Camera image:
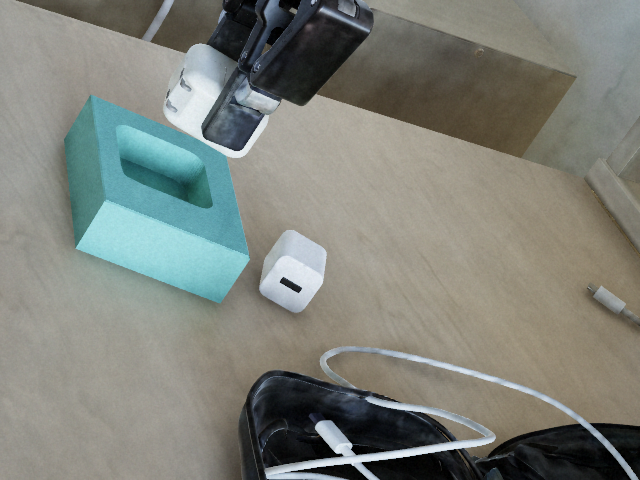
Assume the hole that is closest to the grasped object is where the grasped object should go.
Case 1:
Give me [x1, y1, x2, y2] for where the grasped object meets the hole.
[80, 20, 280, 220]
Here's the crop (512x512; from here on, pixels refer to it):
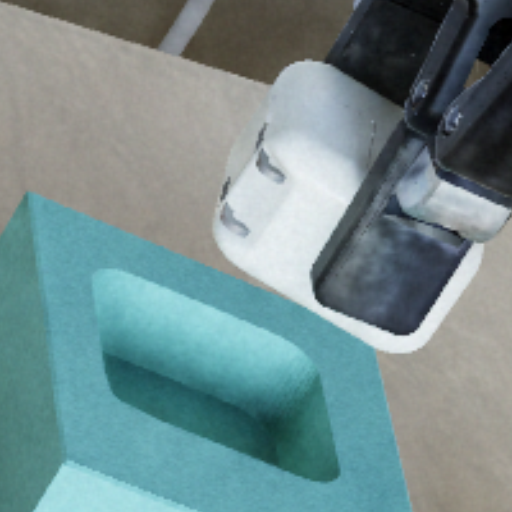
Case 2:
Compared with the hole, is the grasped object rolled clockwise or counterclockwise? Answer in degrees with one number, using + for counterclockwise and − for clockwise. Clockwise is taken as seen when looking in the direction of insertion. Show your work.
Across its bottom, its midline runs from (219, 210) to (405, 320)
Matched to the hole, that would run from (219, 222) to (405, 308)
So it's rolled about 13° clockwise
Final answer: -13
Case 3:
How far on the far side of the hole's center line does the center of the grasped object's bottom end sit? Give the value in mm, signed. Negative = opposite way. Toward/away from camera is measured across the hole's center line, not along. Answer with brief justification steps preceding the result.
Bottom at (313, 265), hole at (215, 374)
Gap along the axis ≈ 26.7 mm
Pushed straight in, it lands at (243, 376)
Its miss has a component of 13.2 px away from the camera
Scale that way ≈ 2.34 px/mm
Offset = 13.2 / 2.34 = 5.6 mm
Final answer: +5.6
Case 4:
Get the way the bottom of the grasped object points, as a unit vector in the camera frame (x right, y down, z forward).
[-0.54, 0.73, 0.42]
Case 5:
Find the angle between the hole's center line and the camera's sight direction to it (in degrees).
64°
